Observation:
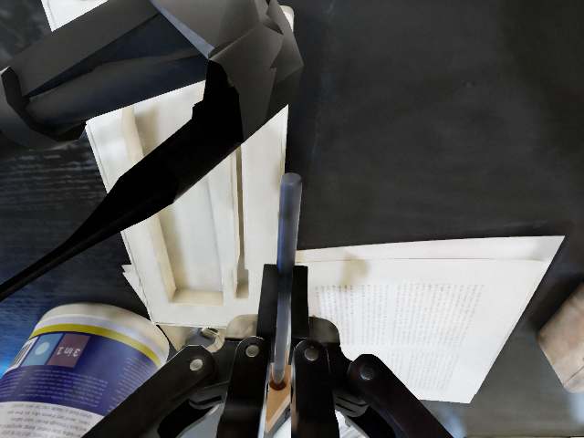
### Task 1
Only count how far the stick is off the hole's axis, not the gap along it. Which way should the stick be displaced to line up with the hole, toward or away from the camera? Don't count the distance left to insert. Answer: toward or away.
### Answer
away

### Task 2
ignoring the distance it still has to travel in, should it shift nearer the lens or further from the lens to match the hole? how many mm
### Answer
further from the lens, 1.6 mm

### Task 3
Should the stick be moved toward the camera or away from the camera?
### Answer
away from the camera
